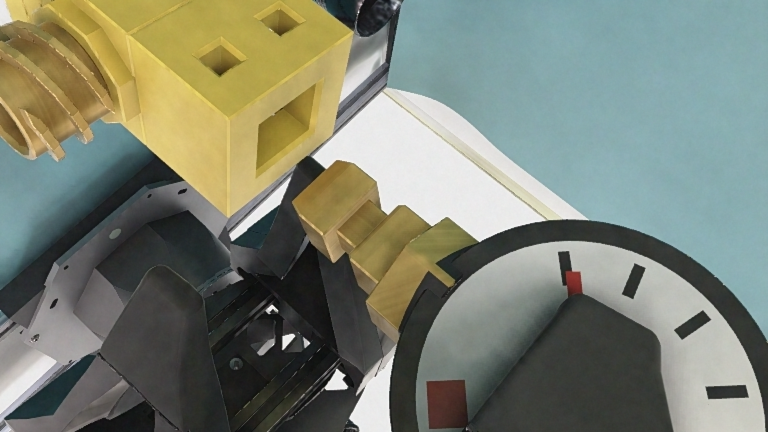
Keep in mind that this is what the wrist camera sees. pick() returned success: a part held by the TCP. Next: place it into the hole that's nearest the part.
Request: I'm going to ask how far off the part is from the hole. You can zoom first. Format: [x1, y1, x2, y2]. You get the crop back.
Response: [170, 12, 590, 432]
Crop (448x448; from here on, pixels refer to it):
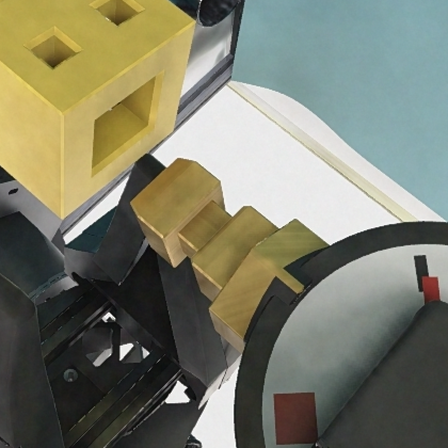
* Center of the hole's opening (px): (127, 124)
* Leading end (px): (159, 193)
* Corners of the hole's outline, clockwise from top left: (97, 120), (161, 73), (152, 128), (93, 174)
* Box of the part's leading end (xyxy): [126, 152, 188, 232]
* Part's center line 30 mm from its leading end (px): (308, 320)
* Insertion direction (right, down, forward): [-0.75, -0.62, 0.21]
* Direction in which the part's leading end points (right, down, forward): [-0.73, -0.60, 0.33]
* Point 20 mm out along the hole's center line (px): (228, 208)
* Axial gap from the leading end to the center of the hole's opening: 9.1 mm
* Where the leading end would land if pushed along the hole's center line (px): (116, 157)

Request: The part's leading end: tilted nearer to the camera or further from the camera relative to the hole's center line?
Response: Further

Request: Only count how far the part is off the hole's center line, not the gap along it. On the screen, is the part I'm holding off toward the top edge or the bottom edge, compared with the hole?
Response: bottom

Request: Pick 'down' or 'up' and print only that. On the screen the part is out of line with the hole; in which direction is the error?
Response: down

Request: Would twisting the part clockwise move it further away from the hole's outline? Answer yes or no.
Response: No

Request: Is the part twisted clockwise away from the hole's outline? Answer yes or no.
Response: No

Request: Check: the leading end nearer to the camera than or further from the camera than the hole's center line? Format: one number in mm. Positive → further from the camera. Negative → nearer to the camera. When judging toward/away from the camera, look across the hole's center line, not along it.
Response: 5.1

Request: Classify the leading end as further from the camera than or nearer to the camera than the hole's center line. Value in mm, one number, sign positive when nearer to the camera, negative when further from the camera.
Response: -5.1

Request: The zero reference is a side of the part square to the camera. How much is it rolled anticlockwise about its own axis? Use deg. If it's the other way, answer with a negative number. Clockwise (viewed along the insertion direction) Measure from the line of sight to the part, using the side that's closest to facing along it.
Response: -14
